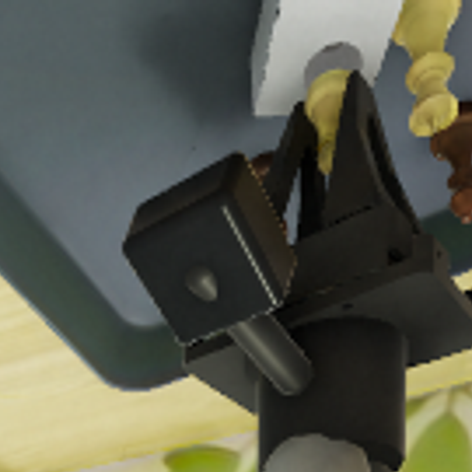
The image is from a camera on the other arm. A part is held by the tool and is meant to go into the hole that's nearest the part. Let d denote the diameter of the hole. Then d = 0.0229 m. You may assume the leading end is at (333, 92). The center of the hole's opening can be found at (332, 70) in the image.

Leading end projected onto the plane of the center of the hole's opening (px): (332, 69)

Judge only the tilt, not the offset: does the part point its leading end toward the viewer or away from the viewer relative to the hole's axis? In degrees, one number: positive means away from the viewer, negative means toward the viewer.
-2.4
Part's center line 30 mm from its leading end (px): (331, 164)
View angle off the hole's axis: 44.9 degrees
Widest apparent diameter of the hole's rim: 66 px
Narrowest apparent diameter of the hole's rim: 47 px
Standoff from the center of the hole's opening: 0.010 m
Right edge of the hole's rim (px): (362, 60)

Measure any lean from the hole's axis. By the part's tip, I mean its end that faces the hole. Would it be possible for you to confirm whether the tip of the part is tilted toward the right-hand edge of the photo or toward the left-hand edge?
It is tilted toward the right-hand edge.

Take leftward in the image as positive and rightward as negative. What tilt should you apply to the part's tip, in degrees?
5.1°
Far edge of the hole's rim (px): (334, 95)
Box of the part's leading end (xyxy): [305, 68, 361, 114]
